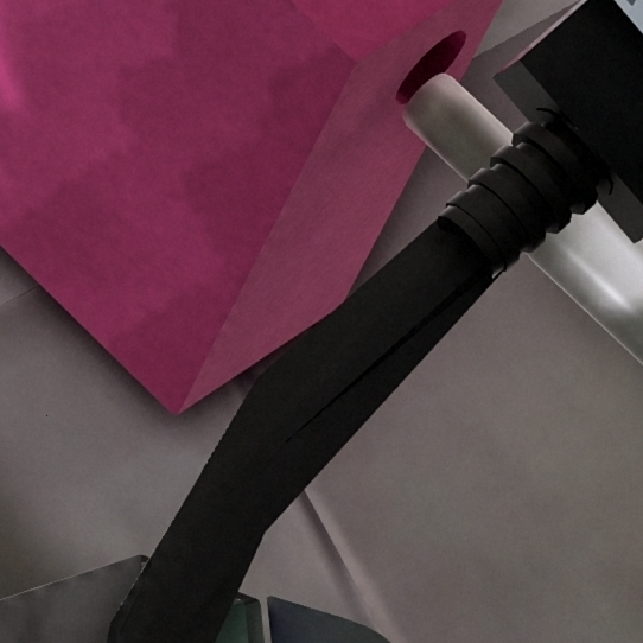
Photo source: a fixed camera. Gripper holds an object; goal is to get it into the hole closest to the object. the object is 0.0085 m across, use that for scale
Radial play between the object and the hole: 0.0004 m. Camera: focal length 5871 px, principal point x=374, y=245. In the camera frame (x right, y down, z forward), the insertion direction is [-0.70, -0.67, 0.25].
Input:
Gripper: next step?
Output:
Shift the object 2.4 mm toward the top of the picture and 4.3 mm to the far side. Then guide it straight in.
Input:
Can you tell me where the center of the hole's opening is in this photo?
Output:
x=431, y=67
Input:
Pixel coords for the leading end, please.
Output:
x=422, y=95
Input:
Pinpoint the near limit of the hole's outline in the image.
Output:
x=421, y=58
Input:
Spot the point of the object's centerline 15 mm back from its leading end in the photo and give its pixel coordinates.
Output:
x=535, y=200
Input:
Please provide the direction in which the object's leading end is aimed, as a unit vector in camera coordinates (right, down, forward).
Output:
[-0.70, -0.66, 0.27]
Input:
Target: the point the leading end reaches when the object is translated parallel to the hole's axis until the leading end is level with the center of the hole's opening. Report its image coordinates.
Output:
x=404, y=77
